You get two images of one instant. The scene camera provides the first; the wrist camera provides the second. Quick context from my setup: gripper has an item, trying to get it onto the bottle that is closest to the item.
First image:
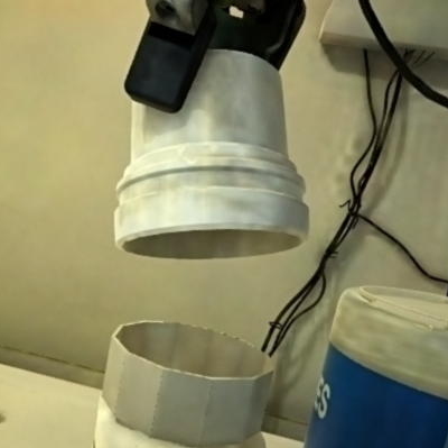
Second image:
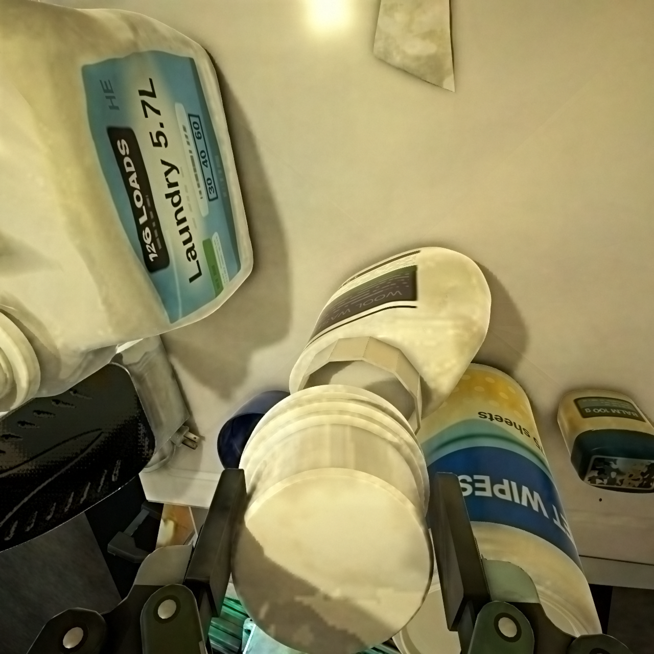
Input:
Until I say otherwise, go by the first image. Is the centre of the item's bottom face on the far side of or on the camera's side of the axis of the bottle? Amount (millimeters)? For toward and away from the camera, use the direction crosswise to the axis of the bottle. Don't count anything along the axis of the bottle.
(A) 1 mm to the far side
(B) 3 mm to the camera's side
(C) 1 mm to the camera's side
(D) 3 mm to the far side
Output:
B

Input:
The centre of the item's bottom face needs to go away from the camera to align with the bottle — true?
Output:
yes

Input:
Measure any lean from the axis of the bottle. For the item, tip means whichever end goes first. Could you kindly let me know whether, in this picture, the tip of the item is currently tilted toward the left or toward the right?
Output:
The tip is tilted toward the right.

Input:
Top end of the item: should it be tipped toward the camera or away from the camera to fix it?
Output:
toward

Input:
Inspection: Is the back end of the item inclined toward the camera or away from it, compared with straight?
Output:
The back end is inclined 15° away from the camera.
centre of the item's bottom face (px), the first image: [210, 246]
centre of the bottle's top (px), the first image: [192, 345]
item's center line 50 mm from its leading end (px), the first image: [206, 120]
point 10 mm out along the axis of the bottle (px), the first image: [197, 321]
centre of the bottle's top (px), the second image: [355, 414]
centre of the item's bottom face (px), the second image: [331, 466]
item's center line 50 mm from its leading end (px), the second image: [331, 539]
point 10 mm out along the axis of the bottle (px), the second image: [351, 425]
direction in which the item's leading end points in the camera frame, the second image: [0.01, -0.14, 0.99]
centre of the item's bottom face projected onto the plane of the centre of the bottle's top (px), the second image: [349, 413]
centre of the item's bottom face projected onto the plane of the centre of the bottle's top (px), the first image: [190, 347]

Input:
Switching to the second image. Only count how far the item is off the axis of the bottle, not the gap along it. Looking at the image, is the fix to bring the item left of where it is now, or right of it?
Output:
The fix is to bring it right.

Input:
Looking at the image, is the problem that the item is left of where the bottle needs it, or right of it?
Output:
It's left of it.

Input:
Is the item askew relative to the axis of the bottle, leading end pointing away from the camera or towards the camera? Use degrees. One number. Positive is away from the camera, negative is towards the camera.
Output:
18
